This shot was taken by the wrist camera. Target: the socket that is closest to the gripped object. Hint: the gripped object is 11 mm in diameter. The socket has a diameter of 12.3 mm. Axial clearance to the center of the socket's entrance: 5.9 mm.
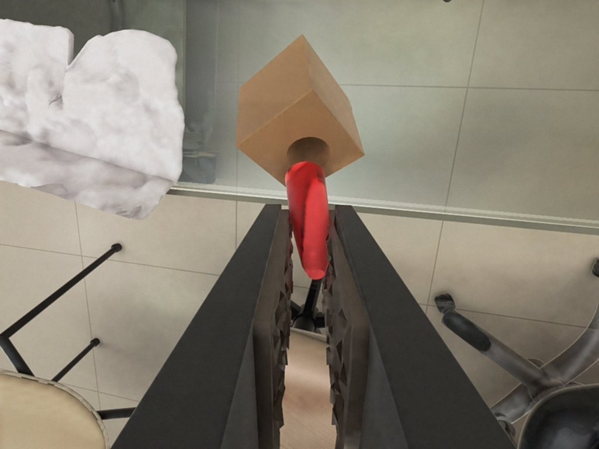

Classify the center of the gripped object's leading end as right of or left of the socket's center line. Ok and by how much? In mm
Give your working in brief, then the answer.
Leading end at [305, 178], socket at [308, 155]
Gap along the axis ≈ 5.9 mm
Pushed straight in, it lands at [303, 163]
Its miss has a component of 6.0 px left
Scale that way ≈ 3.53 px/mm
Offset = 6.0 / 3.53 = 1.7 mm
So: Left, 1.7 mm
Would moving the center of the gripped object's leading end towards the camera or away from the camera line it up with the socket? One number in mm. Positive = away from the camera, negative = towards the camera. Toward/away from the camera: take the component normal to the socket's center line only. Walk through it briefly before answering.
Leading end at [305, 178], socket at [308, 155]
Gap along the axis ≈ 5.9 mm
Pushed straight in, it lands at [303, 163]
Its miss has a component of 8.1 px away from the camera
Scale that way ≈ 2.67 px/mm
Offset = 8.1 / 2.67 = 3.0 mm
So: -3.0
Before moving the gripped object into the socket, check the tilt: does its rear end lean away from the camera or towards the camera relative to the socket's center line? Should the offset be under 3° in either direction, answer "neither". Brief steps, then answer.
Leading end at [305, 178]
30 mm back along its center line: [315, 266]
If it were straight, that would be at [316, 275]
The difference has a component of 8.7 px towards the camera
At about 2.19 px/mm, that's 8.7 / 2.19 = 4.0 mm
Its rear end leans asin(4.0 / 30) = 8° that way, so its leading end points away from the camera
So: Towards
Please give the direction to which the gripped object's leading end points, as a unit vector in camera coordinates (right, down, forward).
[-0.06, -0.72, 0.70]
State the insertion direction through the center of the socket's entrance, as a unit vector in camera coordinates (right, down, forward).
[-0.07, -0.80, 0.59]
